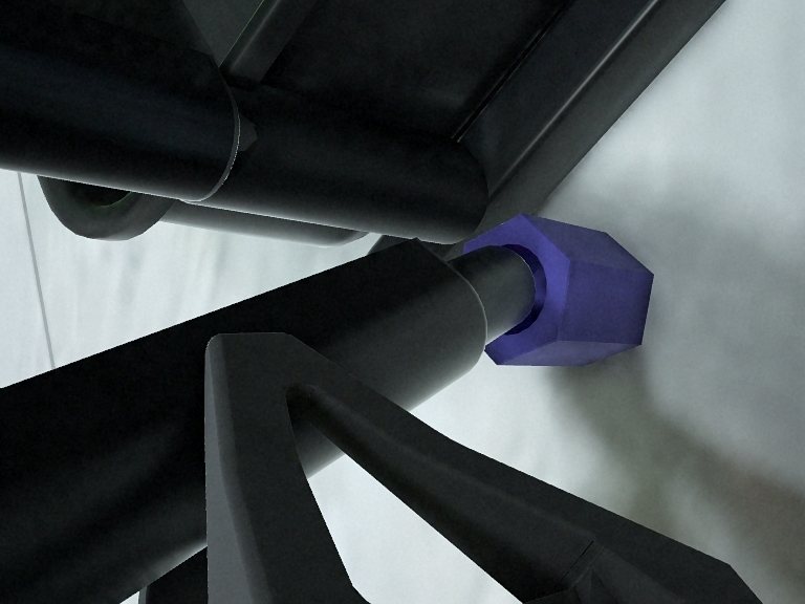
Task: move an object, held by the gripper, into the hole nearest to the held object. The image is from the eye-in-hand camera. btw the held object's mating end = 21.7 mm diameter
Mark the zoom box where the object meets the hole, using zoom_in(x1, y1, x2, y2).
zoom_in(260, 150, 630, 520)
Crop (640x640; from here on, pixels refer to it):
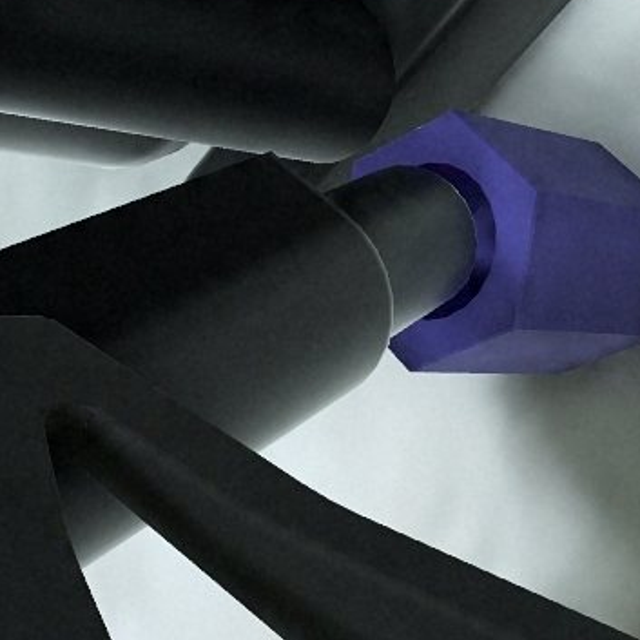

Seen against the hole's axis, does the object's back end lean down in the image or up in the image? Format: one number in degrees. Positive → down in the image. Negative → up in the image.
17

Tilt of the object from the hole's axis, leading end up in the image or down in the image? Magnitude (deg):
up, 17°

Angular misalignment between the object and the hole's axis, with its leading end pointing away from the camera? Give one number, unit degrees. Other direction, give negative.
12

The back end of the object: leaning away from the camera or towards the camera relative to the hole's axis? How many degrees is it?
towards, 12°
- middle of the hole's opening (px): (429, 241)
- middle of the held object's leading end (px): (412, 235)
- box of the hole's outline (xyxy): [367, 162, 495, 319]
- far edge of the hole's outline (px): (367, 233)
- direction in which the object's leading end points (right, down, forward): [0.53, -0.25, 0.81]
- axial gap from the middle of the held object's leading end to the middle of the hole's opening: 5 mm
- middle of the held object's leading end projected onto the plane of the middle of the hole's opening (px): (432, 238)
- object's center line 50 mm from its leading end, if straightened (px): (169, 205)
